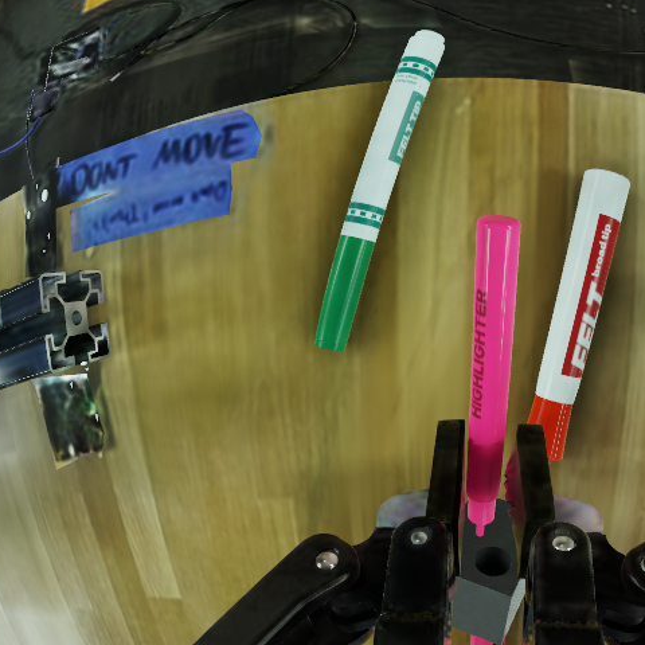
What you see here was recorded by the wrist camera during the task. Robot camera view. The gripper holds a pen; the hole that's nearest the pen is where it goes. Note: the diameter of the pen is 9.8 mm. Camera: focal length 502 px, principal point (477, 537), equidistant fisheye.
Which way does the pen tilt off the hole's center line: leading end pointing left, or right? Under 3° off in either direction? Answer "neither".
neither

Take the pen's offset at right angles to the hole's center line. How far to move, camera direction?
1.6 mm toward the camera.

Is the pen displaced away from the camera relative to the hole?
Yes

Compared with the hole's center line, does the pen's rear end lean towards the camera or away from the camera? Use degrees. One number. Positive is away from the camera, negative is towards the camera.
-0.4
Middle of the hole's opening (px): (492, 561)
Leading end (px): (479, 535)
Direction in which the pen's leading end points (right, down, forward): [-0.04, 0.64, 0.77]
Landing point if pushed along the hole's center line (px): (477, 555)
